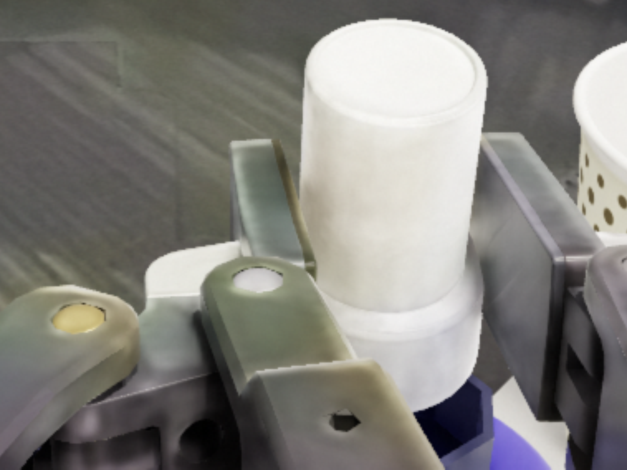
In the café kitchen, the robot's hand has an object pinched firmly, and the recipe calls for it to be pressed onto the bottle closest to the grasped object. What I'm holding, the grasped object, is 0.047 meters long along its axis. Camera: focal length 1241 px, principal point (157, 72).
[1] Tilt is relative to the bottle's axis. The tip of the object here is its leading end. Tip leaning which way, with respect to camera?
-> Away from the camera.
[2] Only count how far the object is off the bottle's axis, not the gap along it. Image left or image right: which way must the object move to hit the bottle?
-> Image right
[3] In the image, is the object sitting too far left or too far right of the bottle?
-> Left
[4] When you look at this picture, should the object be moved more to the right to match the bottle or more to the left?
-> right
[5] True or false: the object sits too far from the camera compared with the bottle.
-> True
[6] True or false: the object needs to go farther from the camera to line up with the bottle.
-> False
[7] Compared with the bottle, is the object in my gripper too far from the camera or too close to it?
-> It's too far from the camera.
